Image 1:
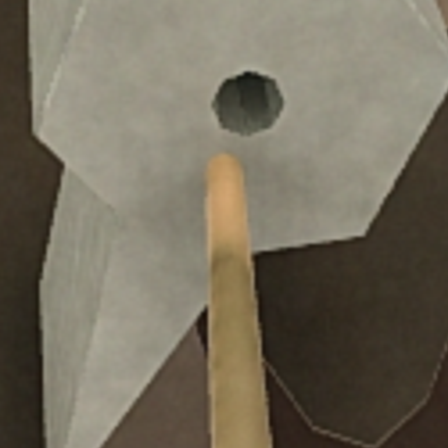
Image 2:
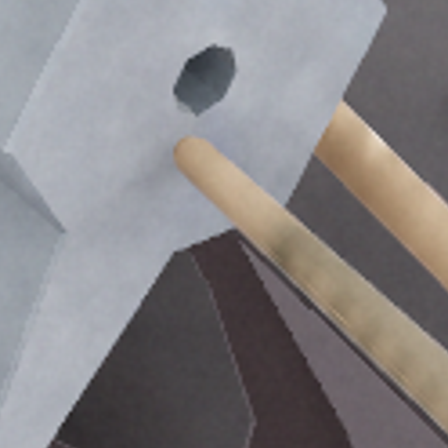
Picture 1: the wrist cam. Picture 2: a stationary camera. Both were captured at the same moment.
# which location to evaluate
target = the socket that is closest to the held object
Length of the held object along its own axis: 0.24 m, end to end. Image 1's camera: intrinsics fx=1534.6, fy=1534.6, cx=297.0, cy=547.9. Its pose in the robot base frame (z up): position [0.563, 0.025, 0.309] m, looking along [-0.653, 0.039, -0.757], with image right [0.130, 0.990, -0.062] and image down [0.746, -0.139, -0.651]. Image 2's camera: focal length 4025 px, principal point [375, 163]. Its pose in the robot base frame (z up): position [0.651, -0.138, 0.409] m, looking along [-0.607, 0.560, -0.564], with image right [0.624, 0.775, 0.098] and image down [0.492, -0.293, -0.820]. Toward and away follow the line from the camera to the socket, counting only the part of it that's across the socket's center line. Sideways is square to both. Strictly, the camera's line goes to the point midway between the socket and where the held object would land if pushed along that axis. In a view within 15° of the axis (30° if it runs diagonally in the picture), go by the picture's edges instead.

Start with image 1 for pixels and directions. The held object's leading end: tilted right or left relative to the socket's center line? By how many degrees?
right, 4°
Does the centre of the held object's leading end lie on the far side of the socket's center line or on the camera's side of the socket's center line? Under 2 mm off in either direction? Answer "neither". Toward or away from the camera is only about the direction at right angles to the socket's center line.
far side
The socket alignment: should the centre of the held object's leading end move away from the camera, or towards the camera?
towards
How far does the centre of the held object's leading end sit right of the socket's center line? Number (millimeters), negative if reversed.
-3.0
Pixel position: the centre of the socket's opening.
[248, 104]
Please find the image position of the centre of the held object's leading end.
[223, 162]
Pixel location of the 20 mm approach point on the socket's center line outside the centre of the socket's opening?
[276, 247]
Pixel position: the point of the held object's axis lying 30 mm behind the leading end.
[238, 395]
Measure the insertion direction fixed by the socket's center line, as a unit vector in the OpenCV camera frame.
[-0.13, -0.75, 0.65]
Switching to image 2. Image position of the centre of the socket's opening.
[205, 80]
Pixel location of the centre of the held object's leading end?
[184, 147]
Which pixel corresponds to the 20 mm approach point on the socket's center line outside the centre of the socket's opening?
[363, 208]
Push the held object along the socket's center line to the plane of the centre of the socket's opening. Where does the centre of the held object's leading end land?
[173, 138]
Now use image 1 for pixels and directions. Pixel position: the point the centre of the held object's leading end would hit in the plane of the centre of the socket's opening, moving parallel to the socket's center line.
[221, 153]
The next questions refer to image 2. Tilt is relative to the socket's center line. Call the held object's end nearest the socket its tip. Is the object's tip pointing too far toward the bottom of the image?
No
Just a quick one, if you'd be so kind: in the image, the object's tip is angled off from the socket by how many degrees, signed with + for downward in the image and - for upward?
-2°
